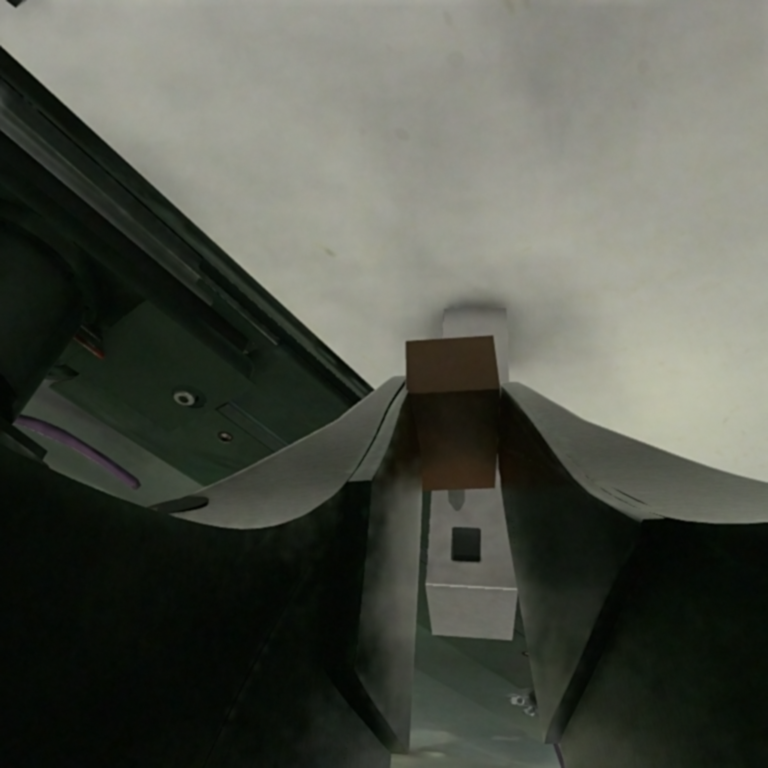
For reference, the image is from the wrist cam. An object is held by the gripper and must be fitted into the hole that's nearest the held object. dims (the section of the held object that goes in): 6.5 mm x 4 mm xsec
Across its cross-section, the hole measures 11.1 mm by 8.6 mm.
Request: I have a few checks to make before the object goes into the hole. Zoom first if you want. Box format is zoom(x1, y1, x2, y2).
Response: zoom(320, 390, 560, 630)
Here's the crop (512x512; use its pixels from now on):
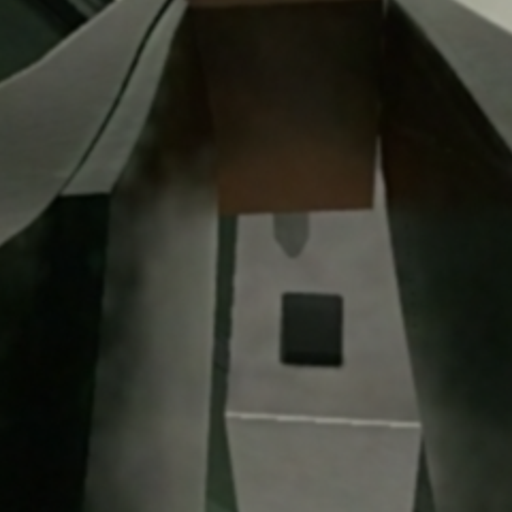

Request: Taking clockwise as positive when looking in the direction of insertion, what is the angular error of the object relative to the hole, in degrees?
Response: -5°

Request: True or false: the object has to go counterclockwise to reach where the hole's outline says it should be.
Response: False.

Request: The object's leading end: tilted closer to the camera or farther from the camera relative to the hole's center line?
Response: farther

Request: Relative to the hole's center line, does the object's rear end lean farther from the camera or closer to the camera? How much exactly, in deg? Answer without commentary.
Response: 3 degrees closer

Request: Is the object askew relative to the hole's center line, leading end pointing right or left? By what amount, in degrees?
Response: 0 degrees

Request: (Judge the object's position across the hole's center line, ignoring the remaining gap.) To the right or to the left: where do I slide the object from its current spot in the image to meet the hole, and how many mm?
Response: To the right, 2.1 mm

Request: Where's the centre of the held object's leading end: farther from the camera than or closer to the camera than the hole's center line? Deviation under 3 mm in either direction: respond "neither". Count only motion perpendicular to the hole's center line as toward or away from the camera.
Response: closer

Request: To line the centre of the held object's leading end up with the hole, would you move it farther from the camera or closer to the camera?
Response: farther
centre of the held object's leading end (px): (292, 244)
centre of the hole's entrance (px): (311, 329)
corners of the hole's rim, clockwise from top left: (281, 291), (343, 294), (343, 368), (278, 365)
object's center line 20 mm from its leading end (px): (288, 152)
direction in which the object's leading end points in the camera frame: [0.11, 0.64, 0.76]
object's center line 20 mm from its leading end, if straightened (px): (287, 143)
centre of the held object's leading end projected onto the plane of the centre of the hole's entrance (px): (297, 368)
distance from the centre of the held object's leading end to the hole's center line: 6.2 mm
